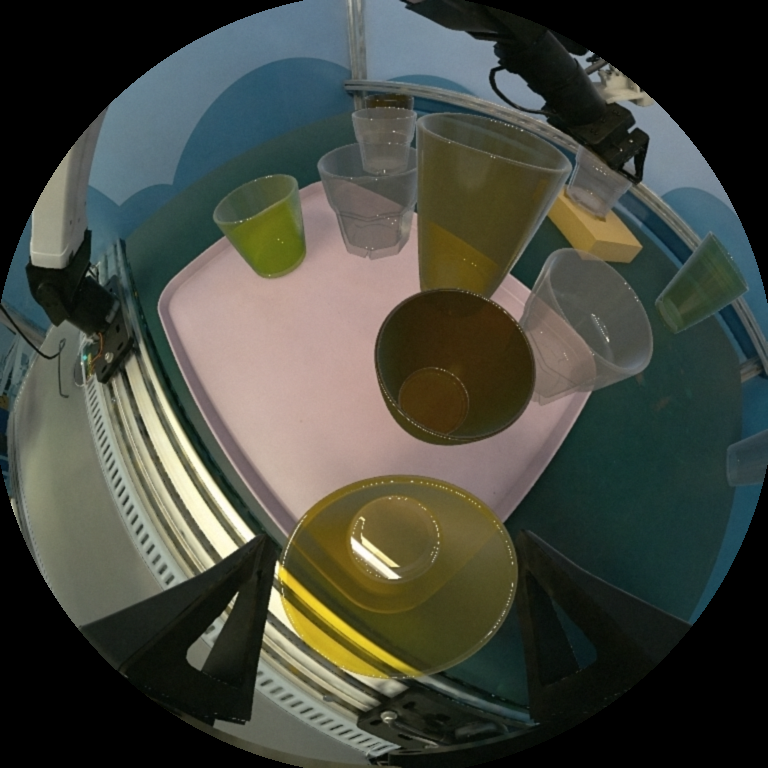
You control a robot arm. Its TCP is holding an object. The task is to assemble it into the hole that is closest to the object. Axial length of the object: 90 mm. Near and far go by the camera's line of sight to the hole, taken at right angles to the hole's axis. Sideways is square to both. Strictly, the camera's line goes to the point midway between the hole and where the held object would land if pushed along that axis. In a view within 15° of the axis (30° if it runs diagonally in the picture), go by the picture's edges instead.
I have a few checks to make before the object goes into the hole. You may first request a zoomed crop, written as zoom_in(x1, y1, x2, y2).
zoom_in(540, 140, 640, 240)
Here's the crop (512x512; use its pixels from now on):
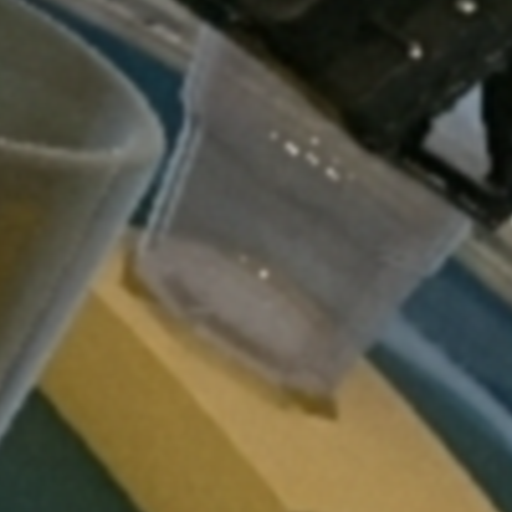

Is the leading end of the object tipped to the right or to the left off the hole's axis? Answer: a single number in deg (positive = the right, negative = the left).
0

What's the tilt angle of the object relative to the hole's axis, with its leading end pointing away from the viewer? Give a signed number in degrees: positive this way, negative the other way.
-1

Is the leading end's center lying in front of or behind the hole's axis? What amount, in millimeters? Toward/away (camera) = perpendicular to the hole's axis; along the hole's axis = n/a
Unclear from this view: somewhere between 8.0 mm in front and 12.0 mm behind. A closer look or another angle would help.
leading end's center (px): (234, 319)
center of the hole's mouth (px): (231, 331)
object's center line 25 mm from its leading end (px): (271, 251)
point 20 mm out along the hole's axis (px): (262, 278)
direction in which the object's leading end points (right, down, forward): [0.00, 0.34, 0.94]
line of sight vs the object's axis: 72°
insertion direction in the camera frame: [0.01, 0.34, 0.94]
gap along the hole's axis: 2.6 mm
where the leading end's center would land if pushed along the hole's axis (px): (230, 326)
